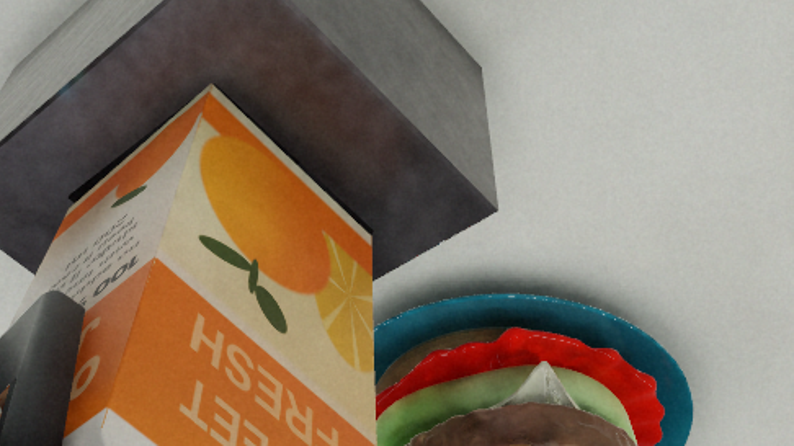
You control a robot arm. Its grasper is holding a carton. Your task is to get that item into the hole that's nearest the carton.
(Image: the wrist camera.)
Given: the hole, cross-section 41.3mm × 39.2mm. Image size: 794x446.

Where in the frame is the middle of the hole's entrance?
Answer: [219, 214]
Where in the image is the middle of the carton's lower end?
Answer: [218, 223]
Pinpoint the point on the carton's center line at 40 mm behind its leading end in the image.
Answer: [179, 382]
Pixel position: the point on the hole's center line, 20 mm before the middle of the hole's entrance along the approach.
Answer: [200, 293]
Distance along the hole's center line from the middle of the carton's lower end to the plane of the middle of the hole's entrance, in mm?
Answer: 5.7 mm
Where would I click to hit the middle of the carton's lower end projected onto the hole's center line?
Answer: [214, 235]
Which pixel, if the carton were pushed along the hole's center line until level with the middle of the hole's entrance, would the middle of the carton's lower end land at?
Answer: [223, 202]
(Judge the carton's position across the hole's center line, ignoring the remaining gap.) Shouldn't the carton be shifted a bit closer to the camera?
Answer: No
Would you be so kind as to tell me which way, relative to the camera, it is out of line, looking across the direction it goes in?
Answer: Toward the camera
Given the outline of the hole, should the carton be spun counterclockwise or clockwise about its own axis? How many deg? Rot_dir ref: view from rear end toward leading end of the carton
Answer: clockwise, 1 deg
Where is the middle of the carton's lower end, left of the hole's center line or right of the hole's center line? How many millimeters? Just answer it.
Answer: right, 0.2 mm
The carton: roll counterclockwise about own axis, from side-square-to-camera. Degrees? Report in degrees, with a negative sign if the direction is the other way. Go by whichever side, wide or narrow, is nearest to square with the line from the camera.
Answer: -33
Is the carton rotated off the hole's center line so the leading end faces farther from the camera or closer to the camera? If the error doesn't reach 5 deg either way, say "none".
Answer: farther
